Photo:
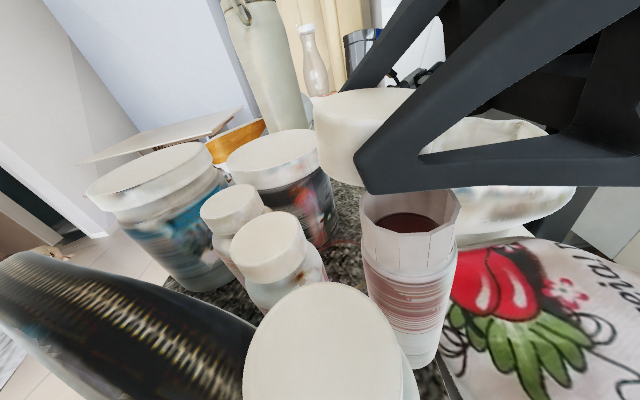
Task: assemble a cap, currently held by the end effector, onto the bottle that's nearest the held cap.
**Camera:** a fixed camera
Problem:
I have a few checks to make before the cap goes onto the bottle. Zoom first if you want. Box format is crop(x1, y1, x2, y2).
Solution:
crop(270, 70, 520, 320)
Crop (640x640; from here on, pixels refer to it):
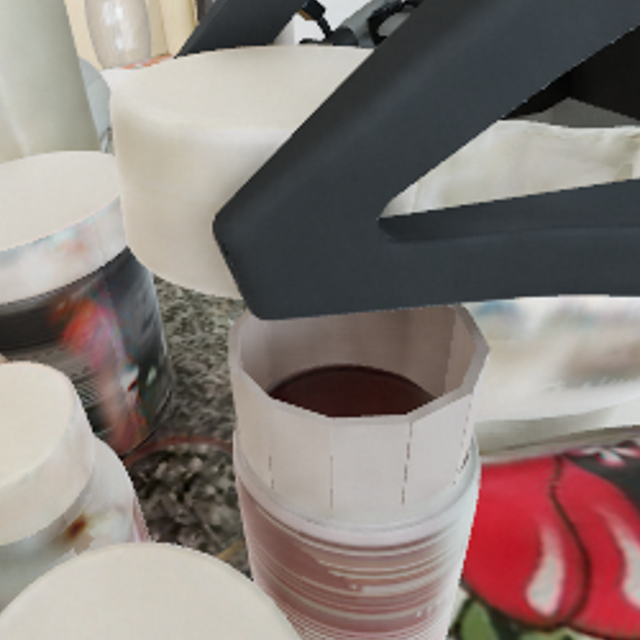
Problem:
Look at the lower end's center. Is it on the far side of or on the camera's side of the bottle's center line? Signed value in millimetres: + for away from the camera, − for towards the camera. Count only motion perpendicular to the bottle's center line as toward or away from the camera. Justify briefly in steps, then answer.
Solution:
Lower end at [257, 230], bottle at [347, 337]
Gap along the axis ≈ 12.9 mm
Pushed straight on, it lands at [264, 300]
Its miss has a component of 41.7 px away from the camera
Scale that way ≈ 3.89 px/mm
Offset = 41.7 / 3.89 = 10.7 mm
=> +10.7
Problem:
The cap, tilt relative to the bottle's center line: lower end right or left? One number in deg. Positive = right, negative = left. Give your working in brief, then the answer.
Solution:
Lower end at [257, 230]
20 mm back along its center line: [265, 89]
If it were straight, that would be at [244, 91]
The difference has a component of 21.5 px right
At about 8.08 px/mm, that's 21.5 / 8.08 = 2.7 mm
Its rear end leans asin(2.7 / 20) = 8° that way, so its lower end points left
=> -8
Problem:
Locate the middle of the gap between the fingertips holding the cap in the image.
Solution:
[184, 199]
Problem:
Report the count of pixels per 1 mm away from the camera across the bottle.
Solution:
4.4
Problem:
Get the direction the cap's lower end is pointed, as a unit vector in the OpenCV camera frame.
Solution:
[0.10, 0.78, 0.62]
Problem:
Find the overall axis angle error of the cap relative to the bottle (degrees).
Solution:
8°
